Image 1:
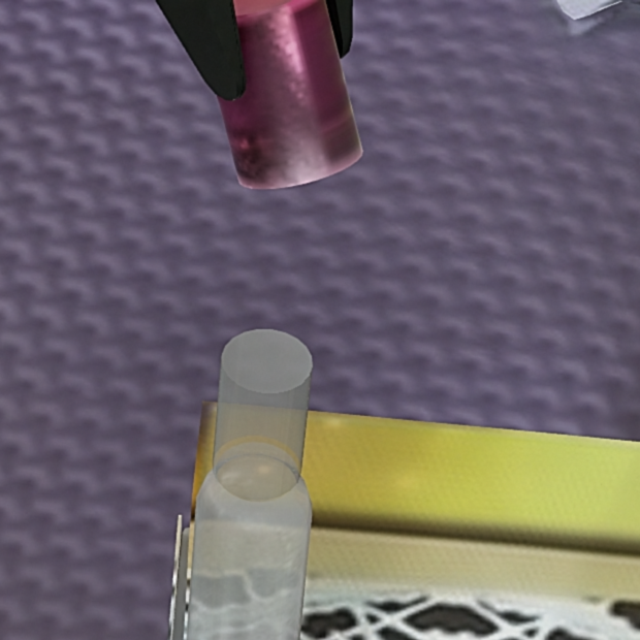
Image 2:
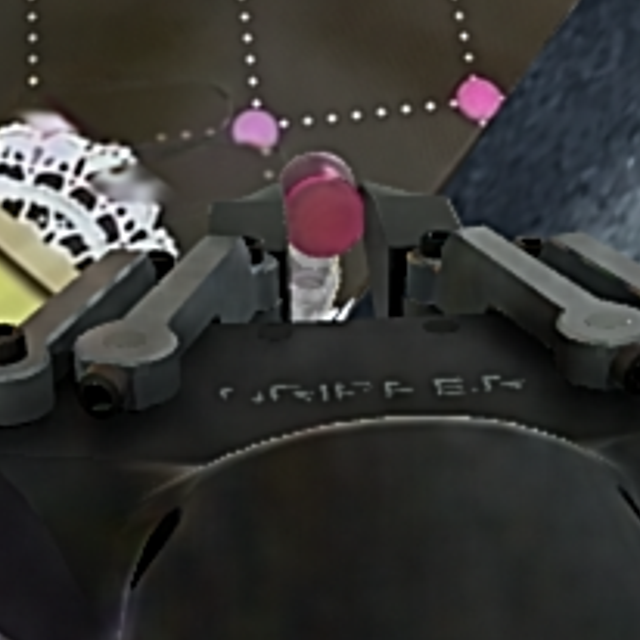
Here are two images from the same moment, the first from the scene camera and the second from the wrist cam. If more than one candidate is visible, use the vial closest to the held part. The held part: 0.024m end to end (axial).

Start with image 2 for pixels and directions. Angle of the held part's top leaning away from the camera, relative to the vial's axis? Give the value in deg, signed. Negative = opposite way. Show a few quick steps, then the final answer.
Leading end at [316, 191]
20 mm back along its center line: [322, 213]
If it were straight, that would be at [322, 157]
The difference has a component of 49.8 px towards the camera
At about 4.81 px/mm, that's 49.8 / 4.81 = 10.4 mm
Its top leans asin(10.4 / 20) = 31° that way, so its leading end points away from the camera
=> -31

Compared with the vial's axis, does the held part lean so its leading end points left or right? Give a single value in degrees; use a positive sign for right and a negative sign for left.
-6

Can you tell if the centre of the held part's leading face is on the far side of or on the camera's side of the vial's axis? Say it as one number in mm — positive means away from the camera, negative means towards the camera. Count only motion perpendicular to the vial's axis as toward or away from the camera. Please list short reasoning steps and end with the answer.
Image 2: leading end at [316, 191], vial at [314, 243]
Image 1: leading end at [300, 166], vial at [267, 360]
Let g be the gap along the axis, d the offset away from image 2's camera, and s the offset to the right in image 2
s ≈ -2.0 mm
In image 2 it looks 11.0 mm out along the axis: 0.29 g + 0.96 d + 0.01 s = 11.0
In image 1 it looks 25.9 mm out along the axis: 0.71 g - 0.63 d - 0.32 s = 25.9
Solving: g = 36.1 mm, d = 0.6 mm
=> 0.6

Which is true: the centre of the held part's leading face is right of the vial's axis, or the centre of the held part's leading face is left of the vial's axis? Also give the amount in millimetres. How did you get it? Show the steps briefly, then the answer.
Leading end at [316, 191], vial at [314, 243]
Gap along the axis ≈ 35.9 mm
Pushed straight on, it lands at [307, 240]
Its miss has a component of 8.2 px left
Scale that way ≈ 4.16 px/mm
Offset = 8.2 / 4.16 = 2.0 mm
=> 2.0 mm left
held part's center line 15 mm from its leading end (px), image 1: [273, 59]
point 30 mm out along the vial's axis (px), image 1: [282, 200]
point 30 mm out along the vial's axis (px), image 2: [323, 204]
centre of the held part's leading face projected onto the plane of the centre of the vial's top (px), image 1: [281, 360]
